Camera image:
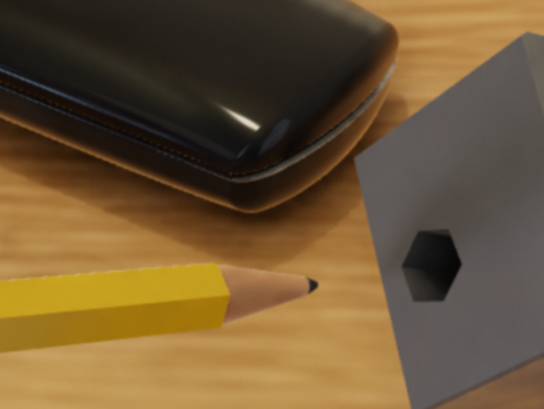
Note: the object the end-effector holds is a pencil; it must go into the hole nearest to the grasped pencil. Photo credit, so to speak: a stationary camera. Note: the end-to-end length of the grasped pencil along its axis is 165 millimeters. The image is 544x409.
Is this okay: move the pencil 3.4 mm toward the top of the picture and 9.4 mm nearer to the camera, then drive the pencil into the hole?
Not yet. Swing the pencil's tail end 9 deg toward the top of the picture, pivoting on its leading end. Then make that move, and guide it straight in.

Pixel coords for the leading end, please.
(316,284)

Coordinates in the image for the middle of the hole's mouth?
(430,265)

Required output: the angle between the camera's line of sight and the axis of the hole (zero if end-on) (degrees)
46 deg

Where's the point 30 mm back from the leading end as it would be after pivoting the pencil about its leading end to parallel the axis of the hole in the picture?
(77,258)

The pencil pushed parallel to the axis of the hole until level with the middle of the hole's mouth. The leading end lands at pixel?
(366,290)

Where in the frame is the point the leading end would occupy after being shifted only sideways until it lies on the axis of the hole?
(379,259)

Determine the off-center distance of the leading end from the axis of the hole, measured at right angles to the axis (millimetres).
10.0 mm
